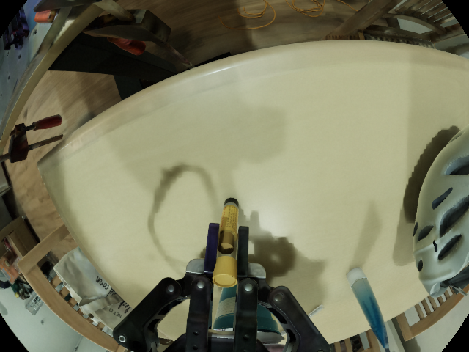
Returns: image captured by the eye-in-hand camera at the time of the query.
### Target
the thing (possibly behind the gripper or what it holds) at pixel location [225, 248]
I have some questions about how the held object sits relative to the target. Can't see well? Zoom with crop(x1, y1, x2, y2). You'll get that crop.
crop(180, 220, 280, 320)
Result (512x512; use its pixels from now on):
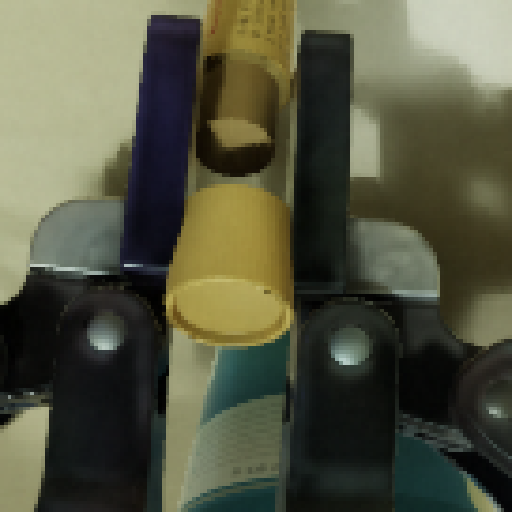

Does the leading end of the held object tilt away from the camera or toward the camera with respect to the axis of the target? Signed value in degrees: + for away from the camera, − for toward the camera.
-2

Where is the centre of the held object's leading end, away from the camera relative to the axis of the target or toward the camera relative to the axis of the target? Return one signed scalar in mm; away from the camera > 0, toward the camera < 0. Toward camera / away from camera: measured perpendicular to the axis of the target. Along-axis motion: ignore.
0.2

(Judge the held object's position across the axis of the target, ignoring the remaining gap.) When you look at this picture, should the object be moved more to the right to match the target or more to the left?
left

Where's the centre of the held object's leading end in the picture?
(236, 221)

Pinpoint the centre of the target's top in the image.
(233, 148)

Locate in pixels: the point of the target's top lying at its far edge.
(229, 176)

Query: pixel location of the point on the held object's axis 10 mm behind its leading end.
(230, 281)

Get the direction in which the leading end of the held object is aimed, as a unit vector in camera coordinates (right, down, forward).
[0.03, -0.40, 0.92]

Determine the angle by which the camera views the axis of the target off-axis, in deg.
44

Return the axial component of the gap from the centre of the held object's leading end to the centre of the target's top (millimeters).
13.4

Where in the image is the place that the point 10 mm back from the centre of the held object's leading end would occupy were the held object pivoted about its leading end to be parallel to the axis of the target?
(229, 279)

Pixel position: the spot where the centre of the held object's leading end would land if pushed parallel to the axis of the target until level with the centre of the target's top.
(244, 150)
